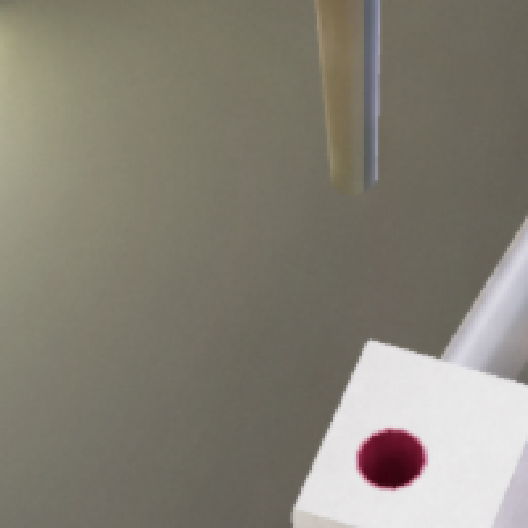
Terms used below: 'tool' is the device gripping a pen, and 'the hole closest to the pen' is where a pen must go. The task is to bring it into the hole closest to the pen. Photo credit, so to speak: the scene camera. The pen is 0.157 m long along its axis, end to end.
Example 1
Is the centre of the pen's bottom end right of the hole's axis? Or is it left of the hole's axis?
left

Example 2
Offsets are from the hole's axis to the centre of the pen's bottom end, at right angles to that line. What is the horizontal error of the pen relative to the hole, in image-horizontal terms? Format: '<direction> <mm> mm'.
left 2.7 mm
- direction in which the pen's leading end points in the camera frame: [0.01, 0.58, 0.81]
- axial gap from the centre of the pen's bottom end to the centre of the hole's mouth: 33.6 mm

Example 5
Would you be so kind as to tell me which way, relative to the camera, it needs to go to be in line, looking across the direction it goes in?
Toward the camera
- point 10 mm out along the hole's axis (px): (390, 396)
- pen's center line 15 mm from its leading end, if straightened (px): (350, 71)
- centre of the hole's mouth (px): (391, 459)
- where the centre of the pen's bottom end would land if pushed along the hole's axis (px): (360, 406)
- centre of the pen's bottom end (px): (354, 183)

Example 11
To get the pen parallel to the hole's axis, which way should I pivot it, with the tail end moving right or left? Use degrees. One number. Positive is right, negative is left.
0

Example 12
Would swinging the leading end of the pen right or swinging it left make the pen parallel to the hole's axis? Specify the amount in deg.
0°
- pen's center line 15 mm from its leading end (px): (349, 70)

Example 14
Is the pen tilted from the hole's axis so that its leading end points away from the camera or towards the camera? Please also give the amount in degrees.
0°
